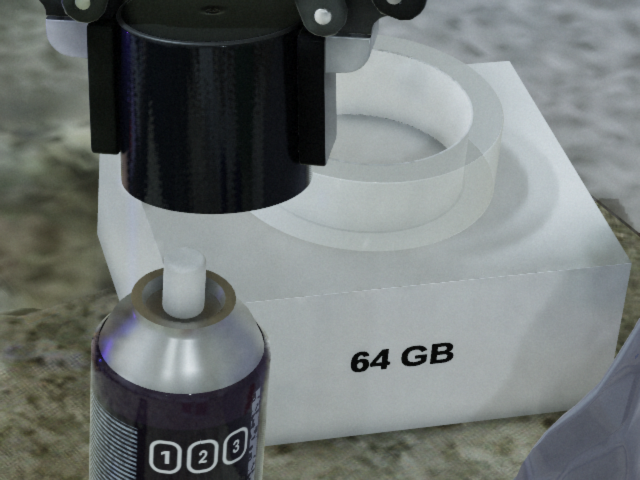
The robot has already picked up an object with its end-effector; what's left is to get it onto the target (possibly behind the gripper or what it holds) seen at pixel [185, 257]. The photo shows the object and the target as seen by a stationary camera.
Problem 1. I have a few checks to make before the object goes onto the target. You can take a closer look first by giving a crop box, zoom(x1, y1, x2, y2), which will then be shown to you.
zoom(30, 10, 380, 360)
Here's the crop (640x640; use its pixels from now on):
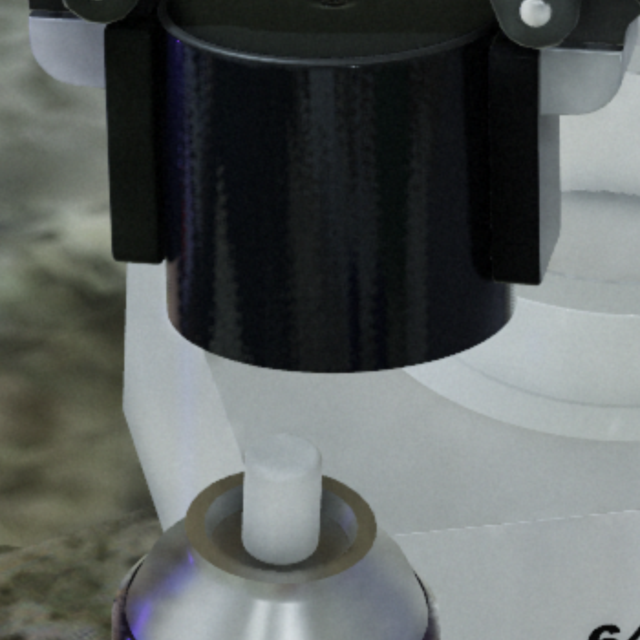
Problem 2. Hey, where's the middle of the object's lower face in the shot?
(342, 304)
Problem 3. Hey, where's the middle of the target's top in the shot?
(284, 452)
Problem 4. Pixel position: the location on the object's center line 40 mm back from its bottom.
(335, 50)
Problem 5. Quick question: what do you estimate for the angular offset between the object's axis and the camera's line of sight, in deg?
67°
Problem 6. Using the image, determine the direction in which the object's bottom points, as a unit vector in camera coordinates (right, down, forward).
[0.01, 0.91, 0.41]
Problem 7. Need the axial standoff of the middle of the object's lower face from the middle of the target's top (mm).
33.1 mm
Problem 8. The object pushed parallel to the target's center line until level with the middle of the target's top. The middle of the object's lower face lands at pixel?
(330, 482)
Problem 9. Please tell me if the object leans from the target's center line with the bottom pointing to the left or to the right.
Right
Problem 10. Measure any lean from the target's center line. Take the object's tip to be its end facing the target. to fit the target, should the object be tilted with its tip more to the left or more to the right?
left
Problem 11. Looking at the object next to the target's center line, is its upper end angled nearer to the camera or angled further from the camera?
Further
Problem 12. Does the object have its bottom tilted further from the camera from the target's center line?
No
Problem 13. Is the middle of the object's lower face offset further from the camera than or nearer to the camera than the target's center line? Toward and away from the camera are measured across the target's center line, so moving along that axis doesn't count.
Nearer
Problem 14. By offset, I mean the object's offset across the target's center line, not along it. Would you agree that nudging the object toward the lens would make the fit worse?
Yes
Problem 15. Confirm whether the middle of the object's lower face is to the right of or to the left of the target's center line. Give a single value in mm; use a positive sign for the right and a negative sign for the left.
7.3
